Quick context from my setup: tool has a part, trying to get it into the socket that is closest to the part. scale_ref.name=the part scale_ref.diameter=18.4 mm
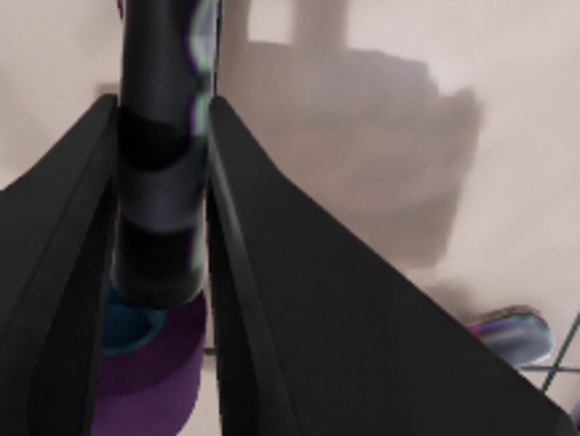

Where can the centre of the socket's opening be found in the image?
[113, 304]
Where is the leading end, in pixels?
[158, 279]
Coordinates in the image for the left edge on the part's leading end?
[111, 279]
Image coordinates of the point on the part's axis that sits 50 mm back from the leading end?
[168, 46]
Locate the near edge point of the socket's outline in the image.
[110, 348]
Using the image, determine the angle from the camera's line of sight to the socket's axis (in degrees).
39 degrees
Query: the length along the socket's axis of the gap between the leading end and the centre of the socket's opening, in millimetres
8.3 mm
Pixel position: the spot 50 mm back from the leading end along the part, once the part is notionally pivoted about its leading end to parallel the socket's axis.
[170, 63]
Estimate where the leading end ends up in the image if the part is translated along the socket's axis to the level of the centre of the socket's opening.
[156, 308]
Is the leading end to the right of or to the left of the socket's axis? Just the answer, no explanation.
right
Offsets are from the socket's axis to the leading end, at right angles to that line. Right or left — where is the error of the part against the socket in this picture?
Right
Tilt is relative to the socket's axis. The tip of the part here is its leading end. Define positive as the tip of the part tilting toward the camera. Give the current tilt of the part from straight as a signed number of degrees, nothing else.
7
